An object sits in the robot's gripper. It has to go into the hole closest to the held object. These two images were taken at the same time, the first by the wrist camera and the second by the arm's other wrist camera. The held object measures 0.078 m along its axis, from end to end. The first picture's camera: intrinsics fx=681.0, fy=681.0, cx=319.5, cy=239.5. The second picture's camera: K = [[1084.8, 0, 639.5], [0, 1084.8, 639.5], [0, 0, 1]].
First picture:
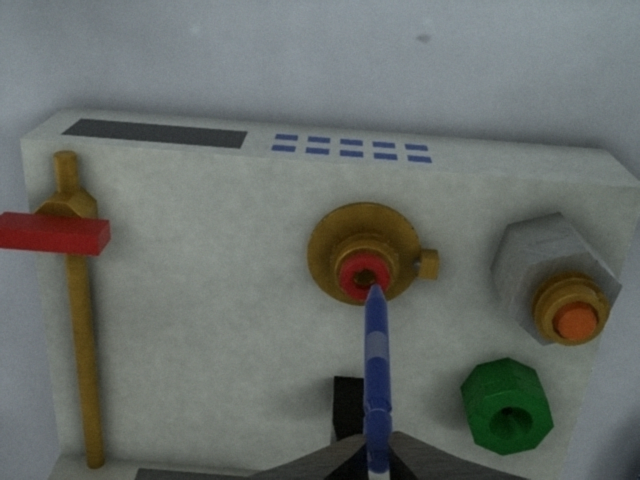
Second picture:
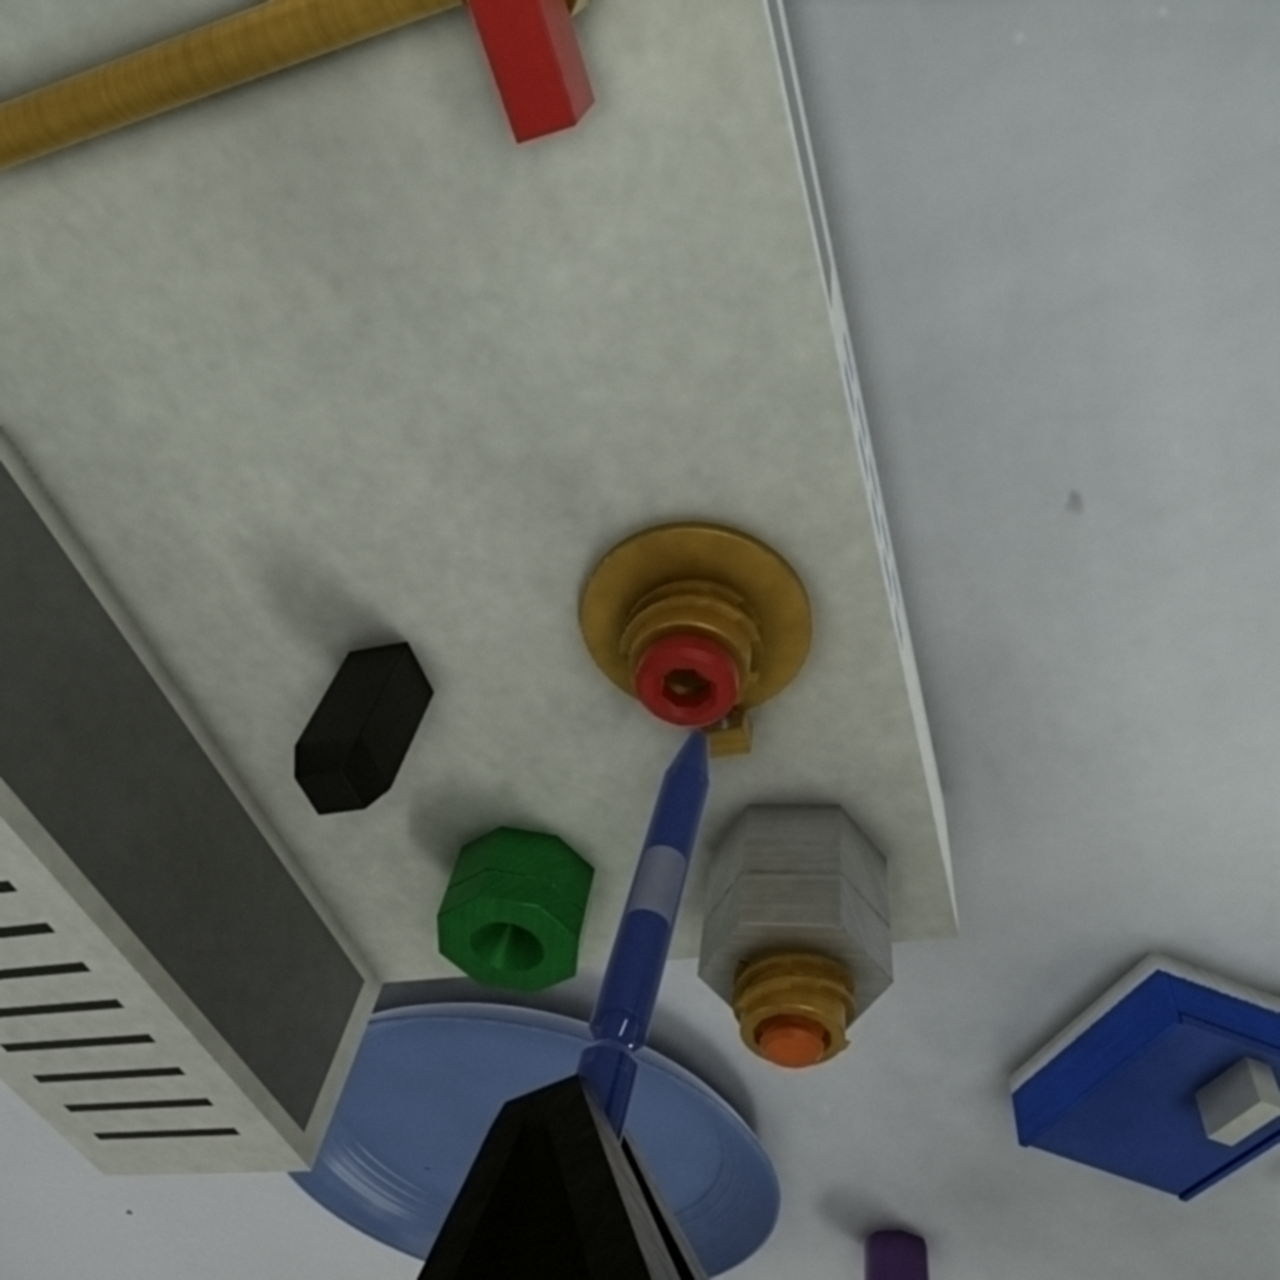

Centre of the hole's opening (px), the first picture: (364, 281)
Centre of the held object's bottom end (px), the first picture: (375, 287)
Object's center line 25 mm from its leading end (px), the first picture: (376, 333)
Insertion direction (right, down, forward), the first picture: [0.04, -0.44, 0.90]
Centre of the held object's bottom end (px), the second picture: (698, 737)
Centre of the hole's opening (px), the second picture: (685, 692)
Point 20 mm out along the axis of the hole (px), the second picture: (672, 771)
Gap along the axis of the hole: 8 mm
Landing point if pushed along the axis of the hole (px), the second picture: (703, 705)
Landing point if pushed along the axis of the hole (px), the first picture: (375, 276)
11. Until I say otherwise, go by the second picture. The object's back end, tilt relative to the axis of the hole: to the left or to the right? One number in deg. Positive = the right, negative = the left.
-5
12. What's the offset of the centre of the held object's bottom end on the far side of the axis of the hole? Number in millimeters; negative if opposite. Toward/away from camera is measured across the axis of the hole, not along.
2
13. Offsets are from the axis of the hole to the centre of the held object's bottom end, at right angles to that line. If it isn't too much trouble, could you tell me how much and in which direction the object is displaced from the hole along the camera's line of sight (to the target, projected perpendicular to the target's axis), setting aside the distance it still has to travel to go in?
2 mm away from the camera
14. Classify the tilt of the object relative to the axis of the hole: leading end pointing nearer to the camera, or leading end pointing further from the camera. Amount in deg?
Nearer, 1°
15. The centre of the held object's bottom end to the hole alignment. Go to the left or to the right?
Left
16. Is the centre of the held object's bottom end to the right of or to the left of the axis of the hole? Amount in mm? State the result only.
Right, 3 mm
